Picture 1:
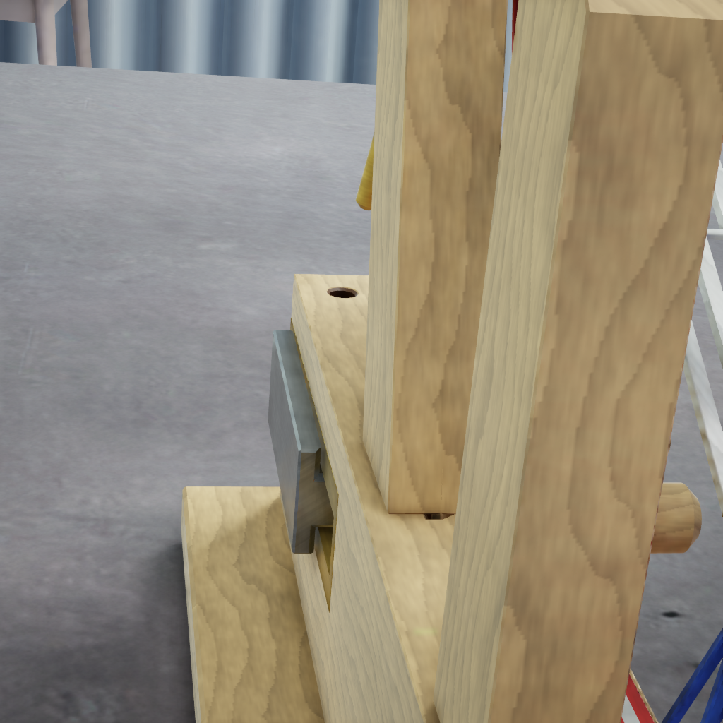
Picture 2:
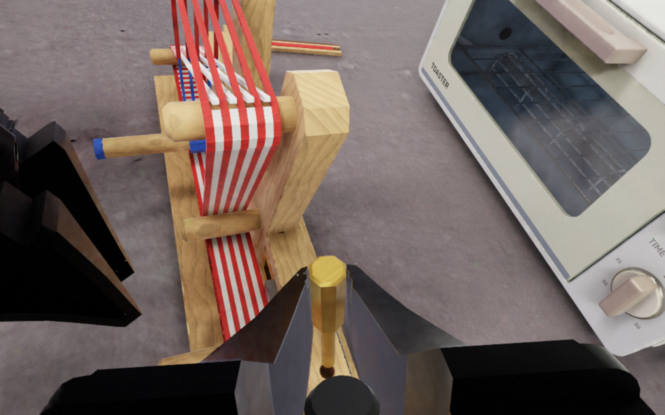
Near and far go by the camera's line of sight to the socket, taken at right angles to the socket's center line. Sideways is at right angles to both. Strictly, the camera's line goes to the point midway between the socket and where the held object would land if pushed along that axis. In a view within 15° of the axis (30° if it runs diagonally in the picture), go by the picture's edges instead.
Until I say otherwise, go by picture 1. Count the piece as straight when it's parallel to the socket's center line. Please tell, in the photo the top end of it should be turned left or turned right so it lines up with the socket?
left
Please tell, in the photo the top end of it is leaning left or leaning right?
right
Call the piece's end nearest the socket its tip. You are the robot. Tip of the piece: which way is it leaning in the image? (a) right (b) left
b
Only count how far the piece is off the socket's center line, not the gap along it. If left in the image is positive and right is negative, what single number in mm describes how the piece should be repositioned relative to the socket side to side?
+4.2 mm
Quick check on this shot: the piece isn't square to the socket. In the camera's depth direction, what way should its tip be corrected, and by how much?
Toward the camera, 5°
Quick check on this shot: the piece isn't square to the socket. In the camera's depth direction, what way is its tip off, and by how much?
Away from the camera, 5°
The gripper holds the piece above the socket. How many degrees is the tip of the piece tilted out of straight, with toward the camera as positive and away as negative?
-5°
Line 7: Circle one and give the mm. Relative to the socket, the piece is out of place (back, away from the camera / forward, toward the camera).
Back, away from the camera, 2.3 mm
